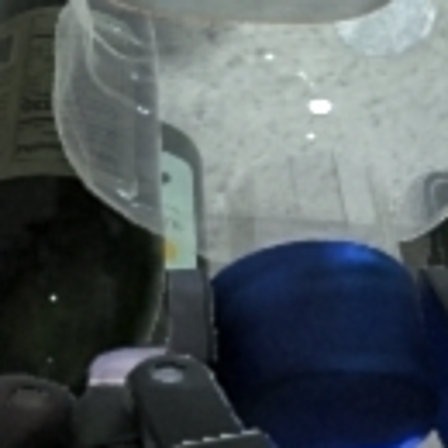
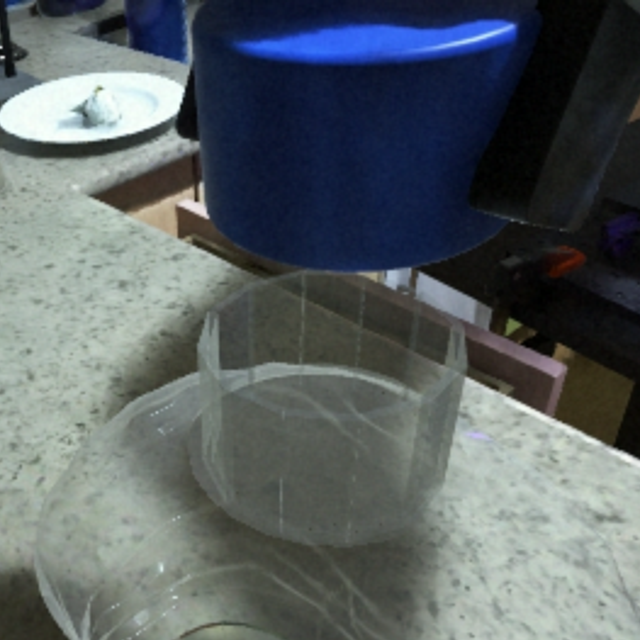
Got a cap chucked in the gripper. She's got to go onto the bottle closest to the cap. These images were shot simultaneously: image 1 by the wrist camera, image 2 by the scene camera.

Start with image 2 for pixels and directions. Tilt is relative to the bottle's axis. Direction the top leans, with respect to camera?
Toward the camera.
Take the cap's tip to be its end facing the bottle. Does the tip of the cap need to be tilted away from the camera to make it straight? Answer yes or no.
no
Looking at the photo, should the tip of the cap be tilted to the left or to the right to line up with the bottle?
To the left.
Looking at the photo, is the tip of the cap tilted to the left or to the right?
To the right.
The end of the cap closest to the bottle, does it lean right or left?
It leans right.
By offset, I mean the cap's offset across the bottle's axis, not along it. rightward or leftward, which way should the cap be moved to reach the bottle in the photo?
leftward
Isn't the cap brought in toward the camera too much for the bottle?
No
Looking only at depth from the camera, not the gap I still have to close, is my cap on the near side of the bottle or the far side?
It's on the far side.
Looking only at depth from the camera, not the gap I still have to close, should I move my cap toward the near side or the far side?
Toward the near side.
